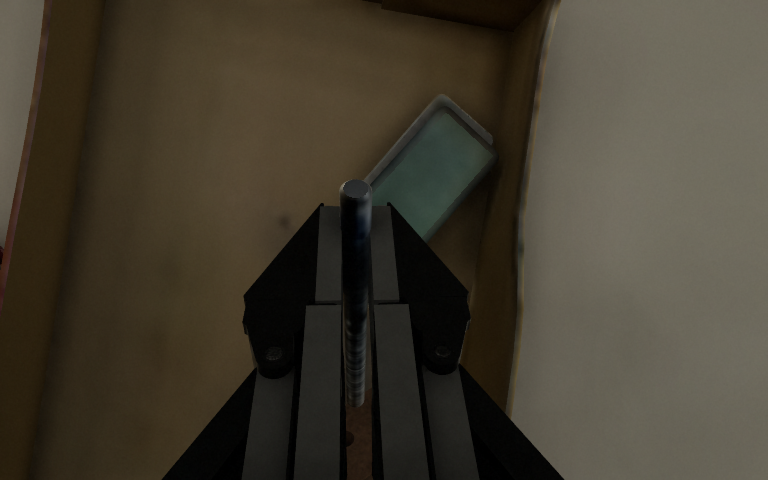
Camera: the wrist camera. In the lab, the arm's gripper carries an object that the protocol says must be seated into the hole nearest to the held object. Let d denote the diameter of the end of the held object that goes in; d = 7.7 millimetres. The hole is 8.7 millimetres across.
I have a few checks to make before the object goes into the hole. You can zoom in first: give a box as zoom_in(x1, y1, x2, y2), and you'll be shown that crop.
zoom_in(260, 320, 400, 460)
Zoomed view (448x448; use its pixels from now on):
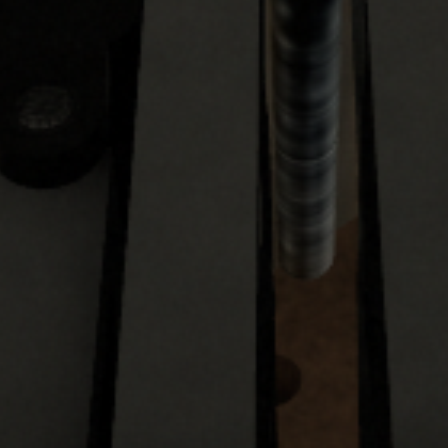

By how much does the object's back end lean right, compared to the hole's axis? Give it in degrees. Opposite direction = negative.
0

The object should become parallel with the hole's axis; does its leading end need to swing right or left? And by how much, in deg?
0 deg

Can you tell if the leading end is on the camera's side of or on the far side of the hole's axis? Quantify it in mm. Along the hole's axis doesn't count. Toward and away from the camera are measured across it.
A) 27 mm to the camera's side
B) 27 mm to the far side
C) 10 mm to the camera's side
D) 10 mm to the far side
D

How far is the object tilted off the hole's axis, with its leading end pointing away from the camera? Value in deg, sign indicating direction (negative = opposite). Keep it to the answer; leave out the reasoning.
21

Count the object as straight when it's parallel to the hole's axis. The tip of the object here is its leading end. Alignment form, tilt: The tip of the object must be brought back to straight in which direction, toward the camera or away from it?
The tip must be brought back 21° toward the camera.

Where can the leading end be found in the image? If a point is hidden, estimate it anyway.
[305, 255]

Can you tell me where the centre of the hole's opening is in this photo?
[269, 380]

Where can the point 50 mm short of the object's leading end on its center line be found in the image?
[305, 87]

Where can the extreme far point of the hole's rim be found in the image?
[269, 353]

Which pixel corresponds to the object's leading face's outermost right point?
[334, 254]

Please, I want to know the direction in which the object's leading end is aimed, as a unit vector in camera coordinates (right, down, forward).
[-0.04, 0.60, 0.80]

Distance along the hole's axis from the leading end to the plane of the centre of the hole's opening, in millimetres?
13 mm

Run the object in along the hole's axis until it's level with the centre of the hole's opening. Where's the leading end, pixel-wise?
[305, 323]
